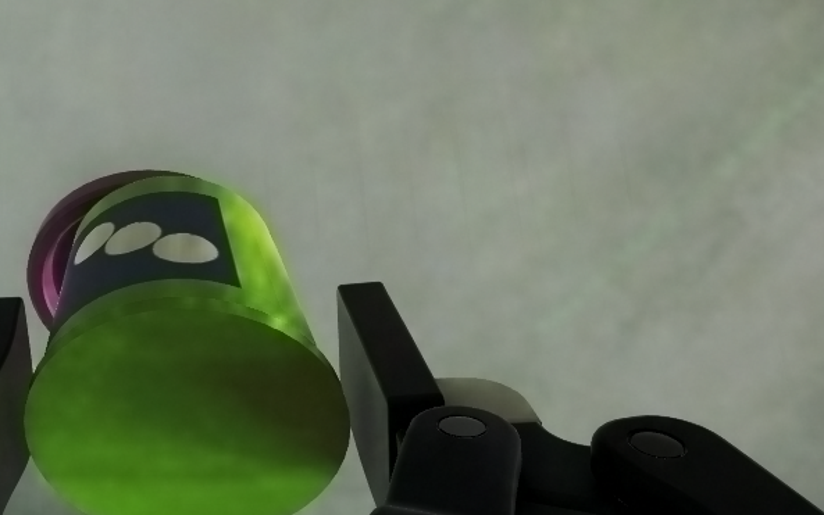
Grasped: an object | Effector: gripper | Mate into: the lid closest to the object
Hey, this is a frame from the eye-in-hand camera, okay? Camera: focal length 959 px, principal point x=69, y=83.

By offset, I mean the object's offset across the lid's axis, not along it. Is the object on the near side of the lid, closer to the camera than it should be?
Yes
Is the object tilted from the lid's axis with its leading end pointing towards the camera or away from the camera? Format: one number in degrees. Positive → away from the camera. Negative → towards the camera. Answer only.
2
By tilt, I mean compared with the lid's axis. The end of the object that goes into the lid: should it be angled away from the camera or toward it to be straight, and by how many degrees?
Toward the camera, 2°
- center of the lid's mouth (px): x=150, y=289
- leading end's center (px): x=171, y=253
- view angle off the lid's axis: 39°
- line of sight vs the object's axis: 35°
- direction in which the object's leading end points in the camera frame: [0.09, -0.42, 0.90]
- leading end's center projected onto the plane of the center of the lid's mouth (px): x=172, y=245
